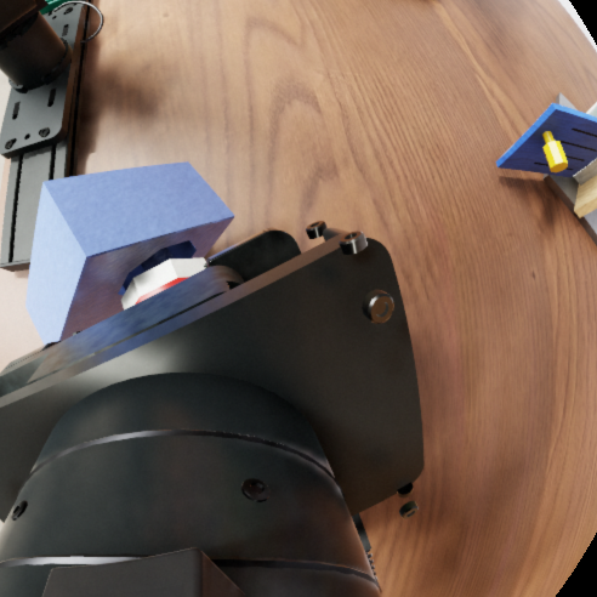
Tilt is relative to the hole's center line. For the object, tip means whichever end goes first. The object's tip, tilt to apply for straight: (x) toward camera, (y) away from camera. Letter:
x
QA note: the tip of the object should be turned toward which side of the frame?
Left
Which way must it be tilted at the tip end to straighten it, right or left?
left
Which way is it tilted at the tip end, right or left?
right
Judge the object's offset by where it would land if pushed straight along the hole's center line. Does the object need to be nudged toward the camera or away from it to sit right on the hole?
Away from it
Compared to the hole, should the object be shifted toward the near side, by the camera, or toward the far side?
Toward the far side, 10 mm.
